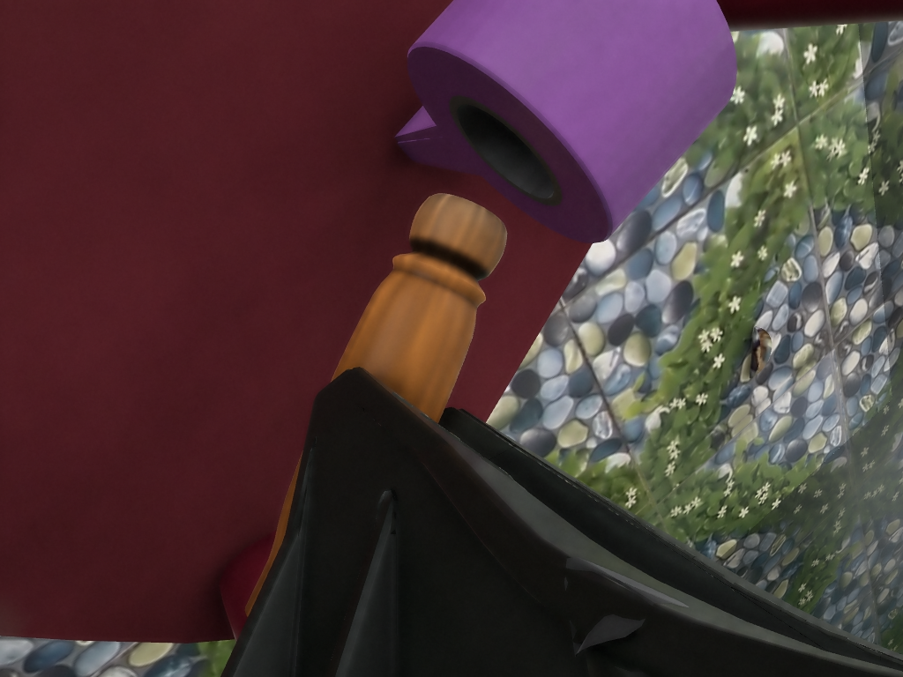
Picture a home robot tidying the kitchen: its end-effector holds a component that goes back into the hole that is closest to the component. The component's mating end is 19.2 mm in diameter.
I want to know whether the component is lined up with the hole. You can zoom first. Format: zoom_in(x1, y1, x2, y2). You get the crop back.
zoom_in(230, 0, 690, 460)
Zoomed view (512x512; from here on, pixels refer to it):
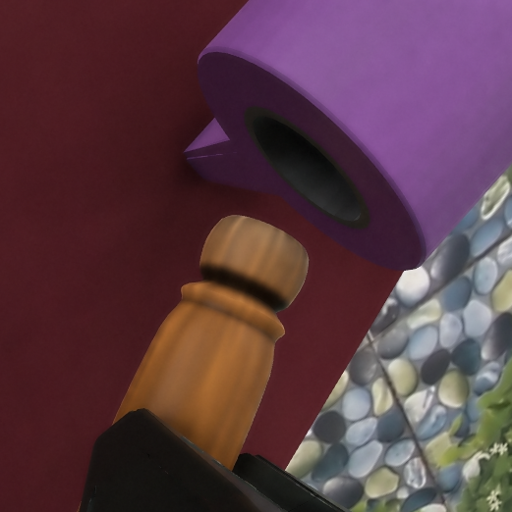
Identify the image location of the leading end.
(266, 235)
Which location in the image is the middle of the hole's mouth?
(306, 170)
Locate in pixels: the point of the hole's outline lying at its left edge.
(253, 120)
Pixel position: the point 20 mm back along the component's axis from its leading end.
(220, 339)
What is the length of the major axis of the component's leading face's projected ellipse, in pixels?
99
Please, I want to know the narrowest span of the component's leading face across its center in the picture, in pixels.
29
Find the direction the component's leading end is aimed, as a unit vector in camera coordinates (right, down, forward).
[0.40, -0.91, 0.11]
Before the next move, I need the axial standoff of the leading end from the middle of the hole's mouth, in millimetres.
12
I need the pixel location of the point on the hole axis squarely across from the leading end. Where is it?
(260, 221)
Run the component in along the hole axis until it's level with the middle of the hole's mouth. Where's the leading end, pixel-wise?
(311, 186)
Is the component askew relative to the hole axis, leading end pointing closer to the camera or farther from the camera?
farther
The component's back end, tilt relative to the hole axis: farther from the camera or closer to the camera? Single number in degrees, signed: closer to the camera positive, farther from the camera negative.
7
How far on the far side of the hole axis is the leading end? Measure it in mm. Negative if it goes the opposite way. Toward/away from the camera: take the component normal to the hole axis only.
5
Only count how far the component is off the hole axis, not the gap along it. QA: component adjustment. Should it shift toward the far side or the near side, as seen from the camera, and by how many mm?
Near side, 5 mm
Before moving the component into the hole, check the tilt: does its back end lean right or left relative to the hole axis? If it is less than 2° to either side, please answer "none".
right
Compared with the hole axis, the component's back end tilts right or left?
right
